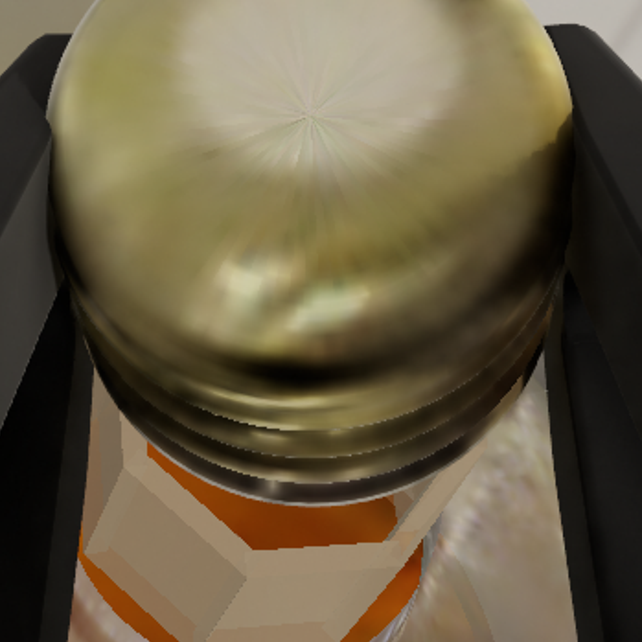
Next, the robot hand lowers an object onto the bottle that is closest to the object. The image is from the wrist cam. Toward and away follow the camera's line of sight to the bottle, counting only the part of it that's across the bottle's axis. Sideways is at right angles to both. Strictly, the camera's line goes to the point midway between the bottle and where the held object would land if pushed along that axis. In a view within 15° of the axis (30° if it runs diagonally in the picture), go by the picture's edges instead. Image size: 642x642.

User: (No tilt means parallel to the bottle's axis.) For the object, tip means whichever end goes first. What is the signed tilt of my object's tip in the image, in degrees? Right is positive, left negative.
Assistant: 9.2°

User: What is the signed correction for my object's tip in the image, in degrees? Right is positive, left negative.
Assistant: -9.2°

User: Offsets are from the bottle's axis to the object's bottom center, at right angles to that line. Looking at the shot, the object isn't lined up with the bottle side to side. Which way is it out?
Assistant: Left

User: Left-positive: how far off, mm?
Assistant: 2.9 mm

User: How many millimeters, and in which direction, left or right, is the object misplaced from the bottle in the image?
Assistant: 2.9 mm, left

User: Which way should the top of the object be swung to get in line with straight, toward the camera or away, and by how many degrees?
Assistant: Away from the camera, 11.4°

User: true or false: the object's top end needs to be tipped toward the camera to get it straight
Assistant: false

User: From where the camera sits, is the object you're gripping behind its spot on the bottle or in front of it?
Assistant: Behind

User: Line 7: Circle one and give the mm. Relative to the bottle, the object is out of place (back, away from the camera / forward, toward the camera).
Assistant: Back, away from the camera, 5.1 mm
